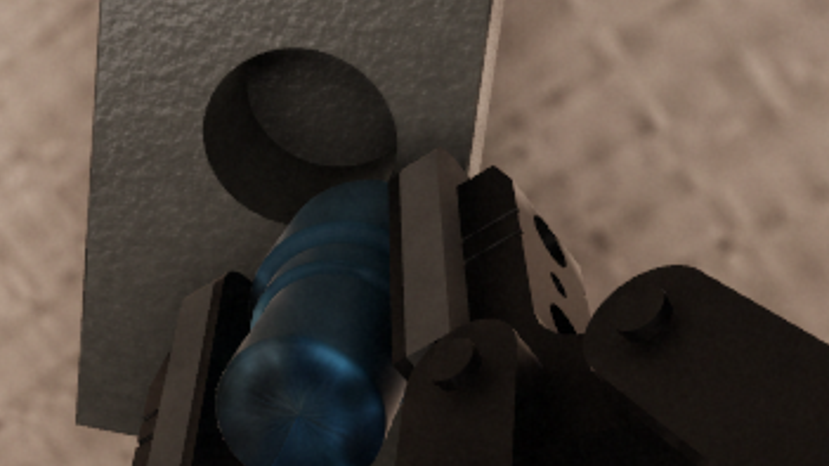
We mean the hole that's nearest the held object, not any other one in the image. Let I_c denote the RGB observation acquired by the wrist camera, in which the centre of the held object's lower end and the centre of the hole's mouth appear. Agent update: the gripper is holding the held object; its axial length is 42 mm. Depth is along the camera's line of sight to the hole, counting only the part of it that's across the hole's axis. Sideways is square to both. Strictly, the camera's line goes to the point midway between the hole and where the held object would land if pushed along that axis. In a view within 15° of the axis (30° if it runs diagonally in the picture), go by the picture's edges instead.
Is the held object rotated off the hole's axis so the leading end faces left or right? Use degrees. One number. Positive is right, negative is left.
1
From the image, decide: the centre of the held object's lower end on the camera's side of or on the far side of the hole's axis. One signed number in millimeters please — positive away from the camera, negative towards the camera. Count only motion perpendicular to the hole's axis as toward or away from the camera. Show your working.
Leading end at (377, 266), hole at (298, 138)
Gap along the axis ≈ 11.5 mm
Pushed straight in, it lands at (391, 233)
Its miss has a component of 41.2 px away from the camera
Scale that way ≈ 6.94 px/mm
Offset = 41.2 / 6.94 = 5.9 mm
=> 5.9
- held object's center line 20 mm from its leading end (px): (349, 330)
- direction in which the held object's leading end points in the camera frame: [0.19, -0.26, 0.95]
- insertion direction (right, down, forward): [0.18, -0.28, 0.94]
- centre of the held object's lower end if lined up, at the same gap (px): (280, 166)
